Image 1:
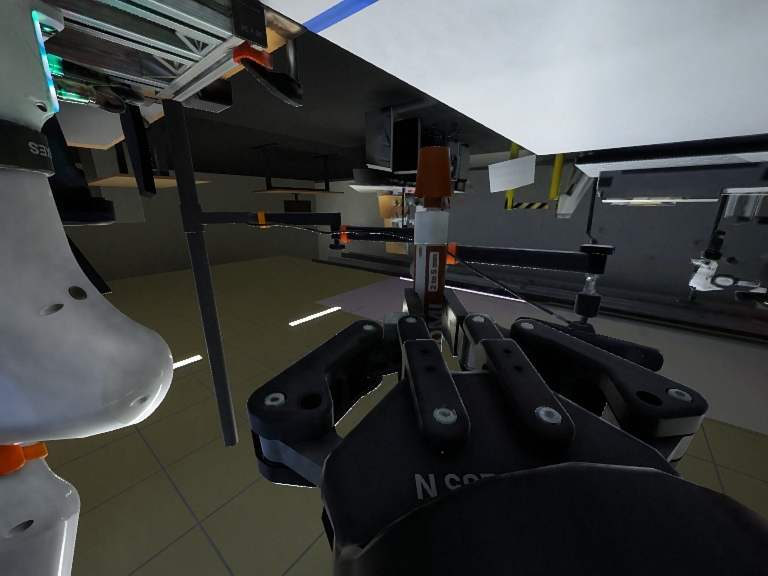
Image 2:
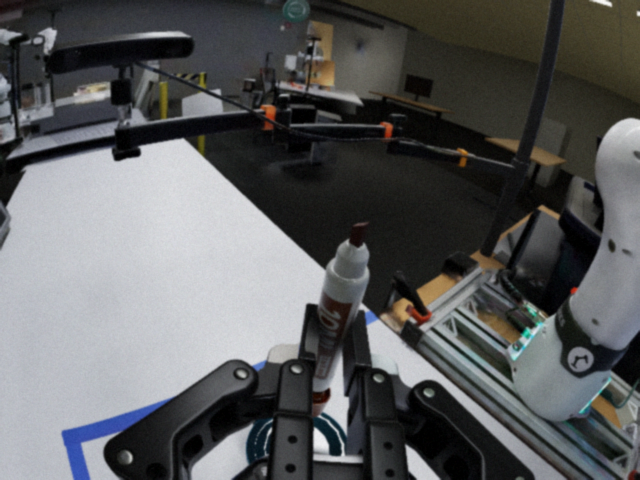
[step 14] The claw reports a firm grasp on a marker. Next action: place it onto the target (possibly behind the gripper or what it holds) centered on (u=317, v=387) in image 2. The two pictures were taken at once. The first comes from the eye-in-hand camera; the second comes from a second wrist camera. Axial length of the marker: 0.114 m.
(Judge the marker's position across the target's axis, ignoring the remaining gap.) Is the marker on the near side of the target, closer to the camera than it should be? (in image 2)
No

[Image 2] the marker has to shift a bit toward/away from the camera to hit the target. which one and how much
toward, 4.7 mm

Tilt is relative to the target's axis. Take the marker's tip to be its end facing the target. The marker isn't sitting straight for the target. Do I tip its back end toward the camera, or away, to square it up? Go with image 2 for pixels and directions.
Away

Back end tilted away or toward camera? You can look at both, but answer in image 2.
toward

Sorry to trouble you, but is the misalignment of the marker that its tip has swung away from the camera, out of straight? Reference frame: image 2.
Yes

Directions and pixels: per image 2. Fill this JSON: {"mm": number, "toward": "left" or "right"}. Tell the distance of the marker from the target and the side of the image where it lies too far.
{"mm": 1.2, "toward": "left"}

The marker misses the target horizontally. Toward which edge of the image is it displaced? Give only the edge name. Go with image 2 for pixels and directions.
left

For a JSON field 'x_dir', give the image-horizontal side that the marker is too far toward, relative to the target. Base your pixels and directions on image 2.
left

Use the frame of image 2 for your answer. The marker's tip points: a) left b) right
a

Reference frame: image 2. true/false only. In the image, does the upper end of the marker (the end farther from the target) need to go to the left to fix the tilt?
true
